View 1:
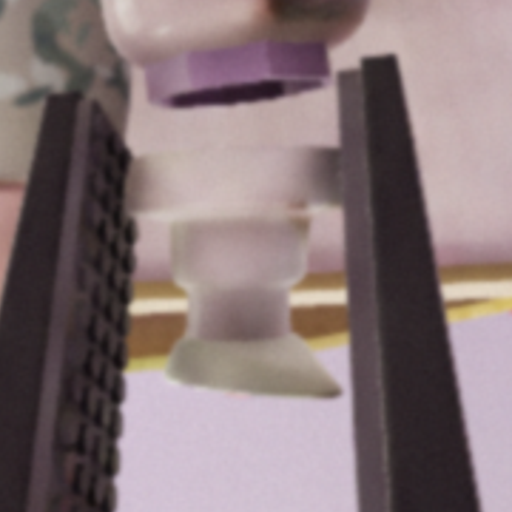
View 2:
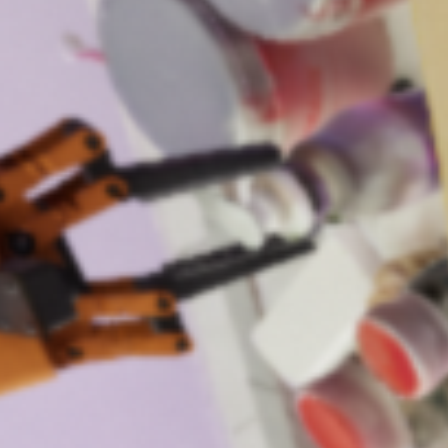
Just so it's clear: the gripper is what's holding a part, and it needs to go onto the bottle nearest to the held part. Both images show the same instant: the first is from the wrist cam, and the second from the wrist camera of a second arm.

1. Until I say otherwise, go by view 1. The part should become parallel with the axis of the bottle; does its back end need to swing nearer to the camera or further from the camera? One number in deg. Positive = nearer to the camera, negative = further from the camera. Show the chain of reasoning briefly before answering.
If it were straight, the part would be seen about 86° from end-on
It's seen about 84° from end-on
Its back end leans 86 - 84 = 2° nearer to the camera, so its leading end points further from the camera
=> -2
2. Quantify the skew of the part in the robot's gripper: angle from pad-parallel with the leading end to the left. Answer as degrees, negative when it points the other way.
-3
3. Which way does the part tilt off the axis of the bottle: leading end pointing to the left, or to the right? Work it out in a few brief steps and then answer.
Leading end at [245, 154]
20 mm back along its center line: [249, 311]
If it were straight, that would be at [261, 310]
The difference has a component of 12.5 px to the left
At about 7.73 px/mm, that's 12.5 / 7.73 = 1.6 mm
Its back end leans asin(1.6 / 20) = 5° that way, so its leading end points to the right
=> Right
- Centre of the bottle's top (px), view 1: [244, 94]
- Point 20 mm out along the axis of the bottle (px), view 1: [260, 246]
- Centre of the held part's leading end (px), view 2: [287, 199]
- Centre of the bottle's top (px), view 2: [300, 192]
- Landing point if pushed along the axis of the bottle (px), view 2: [300, 194]
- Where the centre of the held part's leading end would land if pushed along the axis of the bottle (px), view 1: [239, 95]
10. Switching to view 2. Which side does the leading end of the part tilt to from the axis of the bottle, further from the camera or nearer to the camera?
Nearer
